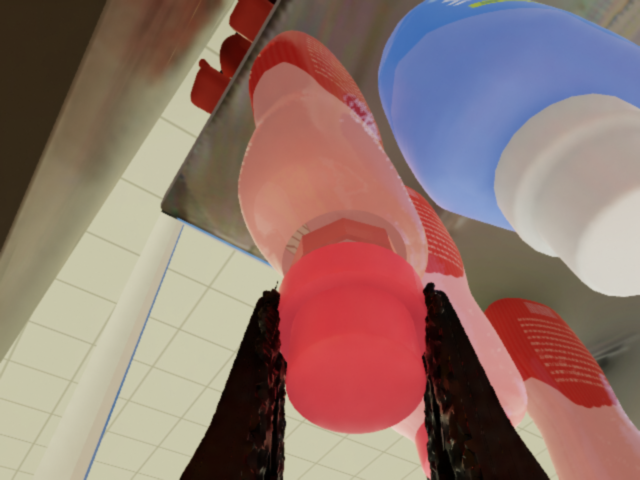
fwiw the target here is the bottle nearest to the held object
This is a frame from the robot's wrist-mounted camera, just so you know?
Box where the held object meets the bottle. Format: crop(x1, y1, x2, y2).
crop(190, 120, 500, 430)
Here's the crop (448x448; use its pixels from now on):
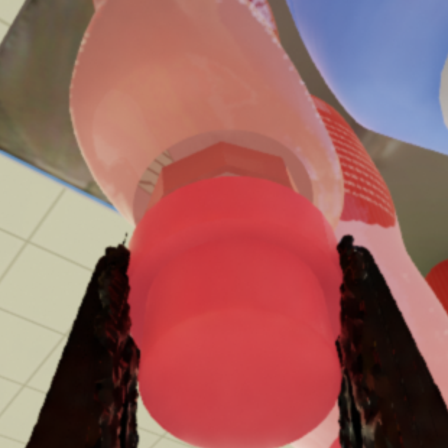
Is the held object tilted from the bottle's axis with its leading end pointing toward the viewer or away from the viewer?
Away
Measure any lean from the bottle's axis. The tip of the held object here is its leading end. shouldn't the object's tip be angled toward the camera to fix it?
yes
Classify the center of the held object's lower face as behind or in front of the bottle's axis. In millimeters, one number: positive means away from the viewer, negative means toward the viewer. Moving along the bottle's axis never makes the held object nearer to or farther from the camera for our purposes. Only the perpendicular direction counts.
0.1
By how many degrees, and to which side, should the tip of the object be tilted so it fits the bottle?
4° to the left
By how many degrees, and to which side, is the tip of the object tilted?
4° to the right
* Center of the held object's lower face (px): (232, 269)
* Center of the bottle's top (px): (228, 235)
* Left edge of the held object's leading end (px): (128, 283)
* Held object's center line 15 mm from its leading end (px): (236, 329)
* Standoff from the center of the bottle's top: 8.9 mm
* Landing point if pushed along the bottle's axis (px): (226, 236)
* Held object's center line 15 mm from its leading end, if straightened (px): (244, 335)
